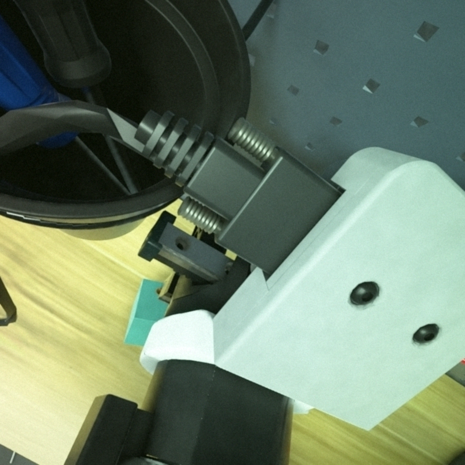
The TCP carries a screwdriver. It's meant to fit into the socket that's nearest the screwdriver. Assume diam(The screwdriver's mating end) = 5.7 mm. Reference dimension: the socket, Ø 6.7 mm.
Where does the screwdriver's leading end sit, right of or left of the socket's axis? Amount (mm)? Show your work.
Leading end at x=160, y=288, socket at x=160, y=291
Gap along the axis ≈ 4.0 mm
Pushed straight in, it lands at x=159, y=290
Its miss has a component of 0.5 px left
Scale that way ≈ 1.09 px/mm
Offset = 0.5 / 1.09 = 0.5 mm
Answer: 0.5 mm left
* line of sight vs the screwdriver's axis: 33°
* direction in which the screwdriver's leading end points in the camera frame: [-0.58, 0.51, 0.64]
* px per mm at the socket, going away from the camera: 0.9
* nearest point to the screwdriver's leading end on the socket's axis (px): x=161, y=289
